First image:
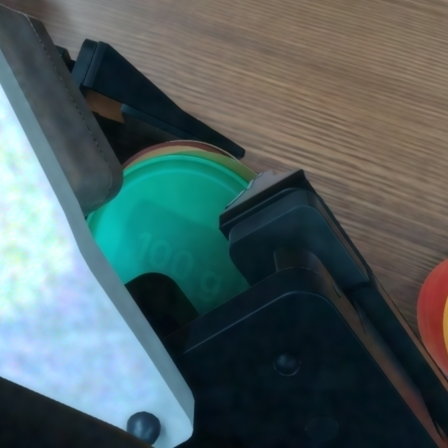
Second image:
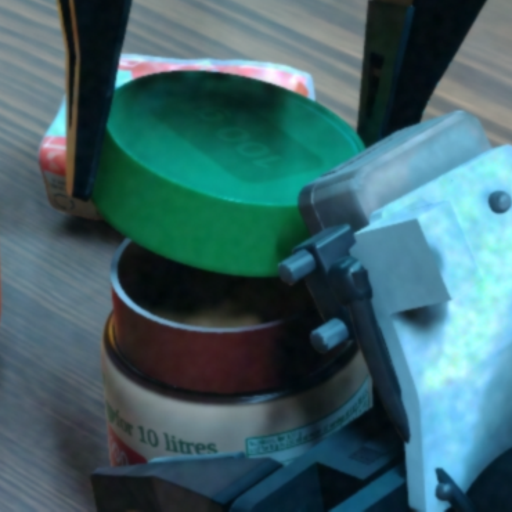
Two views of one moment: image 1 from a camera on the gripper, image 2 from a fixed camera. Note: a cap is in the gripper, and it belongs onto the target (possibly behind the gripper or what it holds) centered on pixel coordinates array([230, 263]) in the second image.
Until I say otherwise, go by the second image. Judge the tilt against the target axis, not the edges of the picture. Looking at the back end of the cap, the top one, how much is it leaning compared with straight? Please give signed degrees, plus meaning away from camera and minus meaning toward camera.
+1.8°
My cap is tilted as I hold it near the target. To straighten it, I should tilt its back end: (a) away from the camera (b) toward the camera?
b
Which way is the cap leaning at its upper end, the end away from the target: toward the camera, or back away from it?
Back away from it
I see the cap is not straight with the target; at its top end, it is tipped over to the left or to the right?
It is tipped to the right.
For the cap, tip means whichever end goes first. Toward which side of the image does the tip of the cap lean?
Left
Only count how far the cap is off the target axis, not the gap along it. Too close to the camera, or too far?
Too far.
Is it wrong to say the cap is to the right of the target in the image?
Yes
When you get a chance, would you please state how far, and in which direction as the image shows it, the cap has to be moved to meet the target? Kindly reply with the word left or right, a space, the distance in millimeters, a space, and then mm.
right 1 mm
